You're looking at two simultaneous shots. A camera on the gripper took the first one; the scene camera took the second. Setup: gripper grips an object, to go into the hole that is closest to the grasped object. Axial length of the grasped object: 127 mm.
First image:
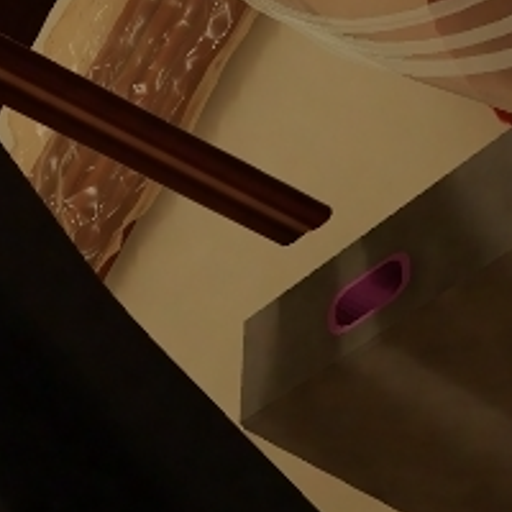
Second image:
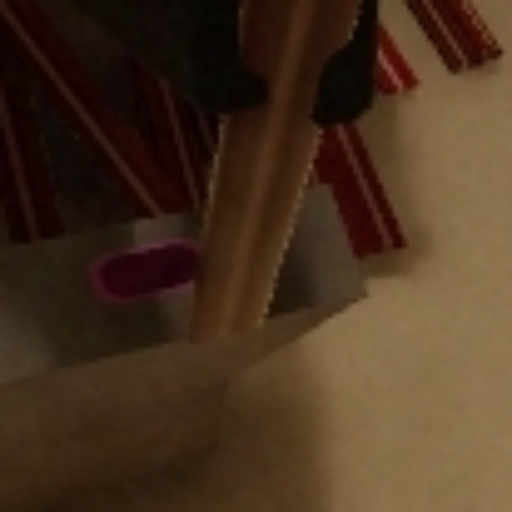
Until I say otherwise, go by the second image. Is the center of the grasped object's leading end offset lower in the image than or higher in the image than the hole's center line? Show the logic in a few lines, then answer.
Leading end at (224,327), hole at (152,270)
Gap along the axis ≈ 3.7 mm
Pushed straight in, it lands at (213,335)
Its miss has a component of 56.3 px toward the bottom of the picture
Scale that way ≈ 11.54 px/mm
Offset = 56.3 / 11.54 = 4.9 mm
So: lower
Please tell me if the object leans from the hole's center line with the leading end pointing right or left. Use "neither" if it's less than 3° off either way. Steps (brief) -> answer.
Leading end at (224,327)
50 mm back along its center line: (287,67)
If it were straight, that would be at (432,178)
The difference has a component of 147.9 px left
At about 18.11 px/mm, that's 147.9 / 18.11 = 8.2 mm
Its back end leans asin(8.2 / 50) = 9° that way, so its leading end points right
So: right
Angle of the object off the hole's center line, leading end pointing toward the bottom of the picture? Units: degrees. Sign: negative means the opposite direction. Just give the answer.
6
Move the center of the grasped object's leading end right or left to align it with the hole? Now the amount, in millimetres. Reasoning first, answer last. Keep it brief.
Leading end at (224,327), hole at (152,270)
Gap along the axis ≈ 3.7 mm
Pushed straight in, it lands at (213,335)
Its miss has a component of 66.4 px right
Scale that way ≈ 12.96 px/mm
Offset = 66.4 / 12.96 = 5.1 mm
So: left, 5.1 mm
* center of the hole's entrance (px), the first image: (367,293)
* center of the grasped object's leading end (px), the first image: (305,226)
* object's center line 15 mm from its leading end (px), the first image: (165,154)
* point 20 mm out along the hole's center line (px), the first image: (152,175)
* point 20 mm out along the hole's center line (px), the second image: (208,215)
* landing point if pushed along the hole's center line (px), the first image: (342,246)
